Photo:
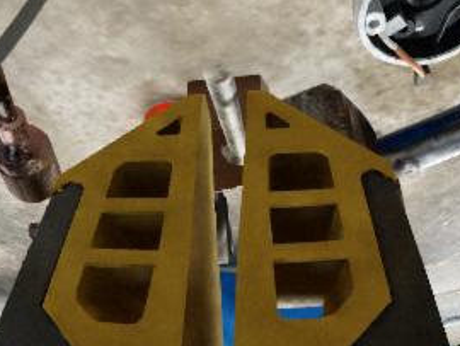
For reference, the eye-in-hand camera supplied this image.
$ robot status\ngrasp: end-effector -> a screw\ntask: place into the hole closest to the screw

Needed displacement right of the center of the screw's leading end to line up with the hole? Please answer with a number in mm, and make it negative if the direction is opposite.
-0.6
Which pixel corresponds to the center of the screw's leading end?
(240, 153)
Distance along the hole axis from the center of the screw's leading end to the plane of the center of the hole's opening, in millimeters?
Hard to tell when looking along the axis: probably 26 to 44 mm. A side view would settle it.
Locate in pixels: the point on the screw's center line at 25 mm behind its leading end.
(234, 131)
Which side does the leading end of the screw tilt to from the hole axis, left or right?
Right
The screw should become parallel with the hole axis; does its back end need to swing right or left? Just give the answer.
Right
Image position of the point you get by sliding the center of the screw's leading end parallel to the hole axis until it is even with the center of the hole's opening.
(240, 156)
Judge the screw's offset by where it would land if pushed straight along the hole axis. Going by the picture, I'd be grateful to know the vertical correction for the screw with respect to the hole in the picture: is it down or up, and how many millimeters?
Up, 2.0 mm
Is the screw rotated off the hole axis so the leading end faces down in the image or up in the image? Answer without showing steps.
Down
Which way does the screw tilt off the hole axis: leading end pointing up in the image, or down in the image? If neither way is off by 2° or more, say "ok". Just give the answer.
Down
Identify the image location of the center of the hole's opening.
(239, 150)
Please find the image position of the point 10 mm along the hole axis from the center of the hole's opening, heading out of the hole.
(238, 149)
